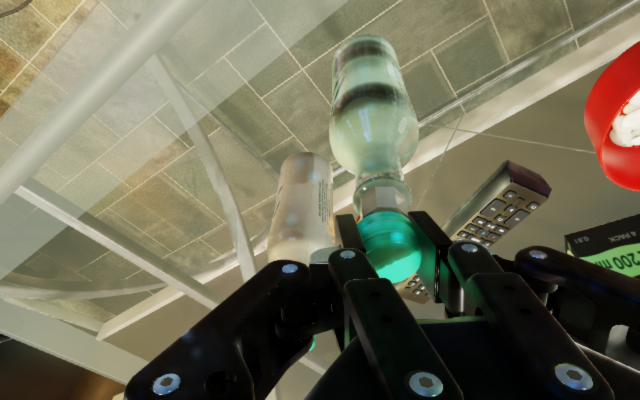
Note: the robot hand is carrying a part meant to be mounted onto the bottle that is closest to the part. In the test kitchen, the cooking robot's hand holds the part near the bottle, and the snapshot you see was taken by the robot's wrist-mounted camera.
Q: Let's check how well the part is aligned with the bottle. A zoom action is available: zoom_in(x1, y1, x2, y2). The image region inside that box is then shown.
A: zoom_in(310, 180, 430, 300)
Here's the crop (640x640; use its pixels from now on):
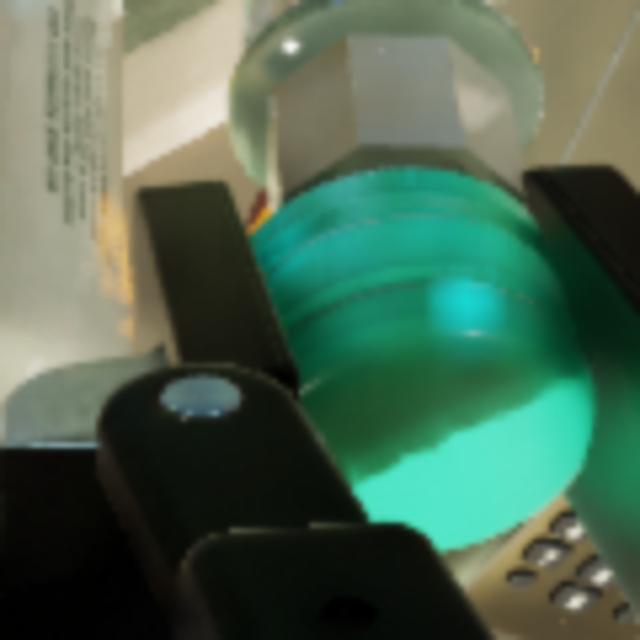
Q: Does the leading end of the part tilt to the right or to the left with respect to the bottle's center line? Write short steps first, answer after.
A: Leading end at [383, 287]
10 mm back along its center line: [407, 385]
If it were straight, that would be at [395, 386]
The difference has a component of 12.2 px to the right
At about 13.7 px/mm, that's 12.2 / 13.7 = 0.9 mm
Its rear end leans asin(0.9 / 10) = 5° that way, so its leading end points to the left
Answer: Left
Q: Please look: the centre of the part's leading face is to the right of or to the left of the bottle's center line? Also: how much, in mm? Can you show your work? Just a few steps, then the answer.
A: Leading end at [383, 287], bottle at [400, 235]
Gap along the axis ≈ 5.1 mm
Pushed straight on, it lands at [378, 240]
Its miss has a component of 22.6 px to the left
Scale that way ≈ 12.78 px/mm
Offset = 22.6 / 12.78 = 1.8 mm
Answer: Left, 1.8 mm
